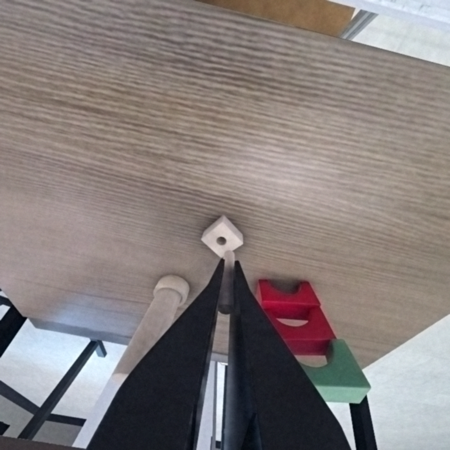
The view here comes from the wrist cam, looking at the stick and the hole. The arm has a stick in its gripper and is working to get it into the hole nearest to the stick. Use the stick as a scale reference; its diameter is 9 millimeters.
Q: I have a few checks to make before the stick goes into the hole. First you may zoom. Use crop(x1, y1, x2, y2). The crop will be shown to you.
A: crop(180, 210, 280, 310)
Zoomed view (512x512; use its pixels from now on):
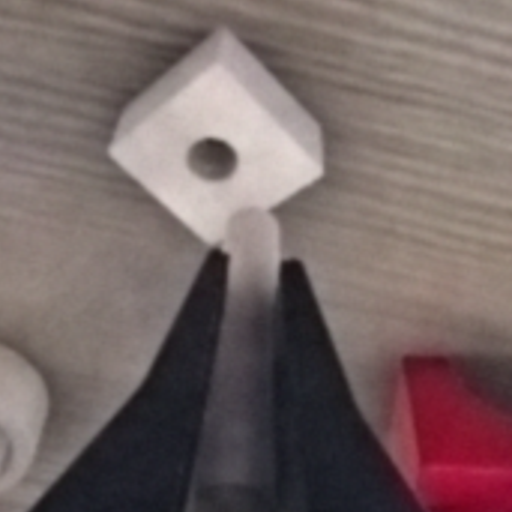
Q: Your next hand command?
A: Move the stick 8.4 mm left and 1.2 mm to the near side. Then slide it straight in.
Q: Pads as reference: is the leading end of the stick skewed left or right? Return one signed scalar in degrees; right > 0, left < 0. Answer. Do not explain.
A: 0
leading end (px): (252, 227)
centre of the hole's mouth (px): (211, 161)
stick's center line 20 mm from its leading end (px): (246, 315)
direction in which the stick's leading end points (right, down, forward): [0.07, -0.45, 0.89]
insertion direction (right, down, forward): [0.07, -0.46, 0.88]
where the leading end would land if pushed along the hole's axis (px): (256, 172)
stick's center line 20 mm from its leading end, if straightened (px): (246, 317)
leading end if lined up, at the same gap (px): (202, 216)
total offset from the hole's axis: 8.5 mm
